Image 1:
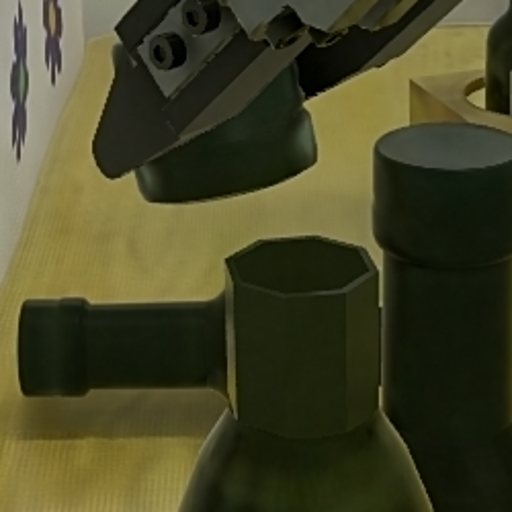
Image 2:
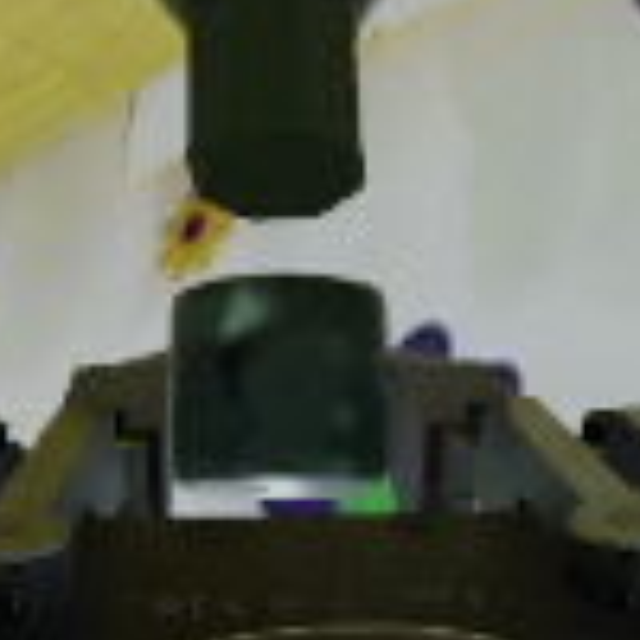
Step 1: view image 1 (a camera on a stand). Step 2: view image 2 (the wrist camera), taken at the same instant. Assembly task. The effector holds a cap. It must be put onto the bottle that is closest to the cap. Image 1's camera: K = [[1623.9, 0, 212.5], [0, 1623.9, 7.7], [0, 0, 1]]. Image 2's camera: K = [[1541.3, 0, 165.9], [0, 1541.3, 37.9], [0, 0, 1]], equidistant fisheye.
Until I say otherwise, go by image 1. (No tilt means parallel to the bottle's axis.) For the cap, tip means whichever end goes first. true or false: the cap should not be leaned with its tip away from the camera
false
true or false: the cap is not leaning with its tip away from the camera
true
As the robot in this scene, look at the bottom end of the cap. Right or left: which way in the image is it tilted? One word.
right
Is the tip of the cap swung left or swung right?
It's swung right.
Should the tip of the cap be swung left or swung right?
It should be swung left.
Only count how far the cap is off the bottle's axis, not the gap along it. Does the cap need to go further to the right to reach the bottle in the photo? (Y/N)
Y
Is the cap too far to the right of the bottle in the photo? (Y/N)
N
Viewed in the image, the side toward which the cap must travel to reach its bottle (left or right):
Right
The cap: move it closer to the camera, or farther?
Closer
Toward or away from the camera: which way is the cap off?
Away from the camera
